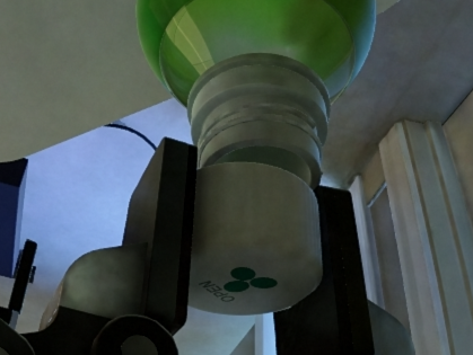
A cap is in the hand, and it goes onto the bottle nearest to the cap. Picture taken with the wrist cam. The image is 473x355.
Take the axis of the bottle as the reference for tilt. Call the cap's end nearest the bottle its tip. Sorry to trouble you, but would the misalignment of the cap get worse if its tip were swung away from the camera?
No
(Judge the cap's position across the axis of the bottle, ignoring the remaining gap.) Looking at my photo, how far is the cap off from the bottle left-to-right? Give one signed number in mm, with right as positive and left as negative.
-3.9 mm
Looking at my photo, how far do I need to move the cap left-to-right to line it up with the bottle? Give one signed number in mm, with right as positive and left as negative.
+3.9 mm
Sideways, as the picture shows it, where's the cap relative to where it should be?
Too far left
